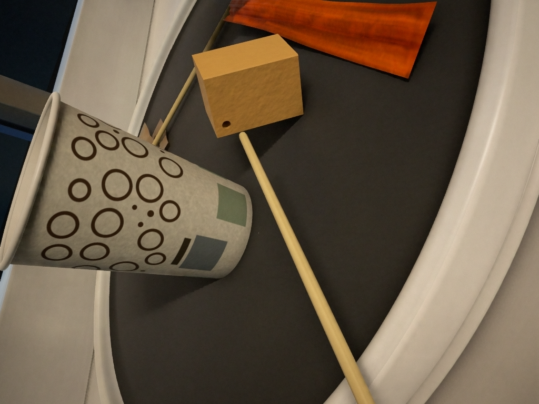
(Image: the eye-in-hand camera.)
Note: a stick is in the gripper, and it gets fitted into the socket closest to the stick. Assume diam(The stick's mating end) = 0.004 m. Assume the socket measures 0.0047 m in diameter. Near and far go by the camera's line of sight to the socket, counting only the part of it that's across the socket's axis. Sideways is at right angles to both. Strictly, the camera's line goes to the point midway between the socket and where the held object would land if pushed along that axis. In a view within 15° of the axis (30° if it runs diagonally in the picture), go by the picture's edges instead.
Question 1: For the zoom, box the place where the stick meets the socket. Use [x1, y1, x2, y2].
[150, 60, 280, 190]
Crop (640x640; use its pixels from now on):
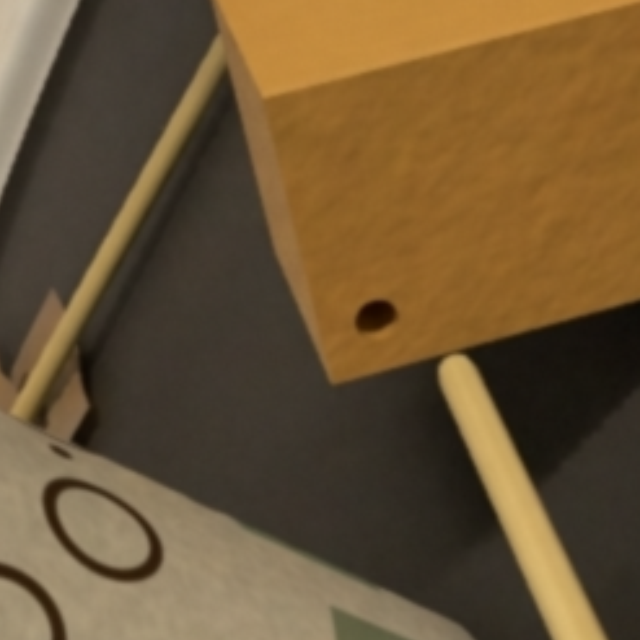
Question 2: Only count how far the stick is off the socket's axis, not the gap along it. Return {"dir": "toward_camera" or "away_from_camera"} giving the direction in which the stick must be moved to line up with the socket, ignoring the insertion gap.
{"dir": "away_from_camera"}
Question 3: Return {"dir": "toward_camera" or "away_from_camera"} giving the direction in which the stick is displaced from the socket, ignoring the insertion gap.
{"dir": "toward_camera"}
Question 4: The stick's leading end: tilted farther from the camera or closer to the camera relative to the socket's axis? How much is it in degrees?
closer, 10 deg
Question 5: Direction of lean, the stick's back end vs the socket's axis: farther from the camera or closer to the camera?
farther
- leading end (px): [452, 363]
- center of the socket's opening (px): [377, 320]
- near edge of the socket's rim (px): [368, 302]
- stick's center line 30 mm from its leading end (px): [554, 585]
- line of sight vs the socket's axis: 31 deg
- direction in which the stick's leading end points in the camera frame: [-0.33, -0.72, 0.62]
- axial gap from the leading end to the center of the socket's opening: 27.9 mm
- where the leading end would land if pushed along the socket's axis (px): [384, 231]
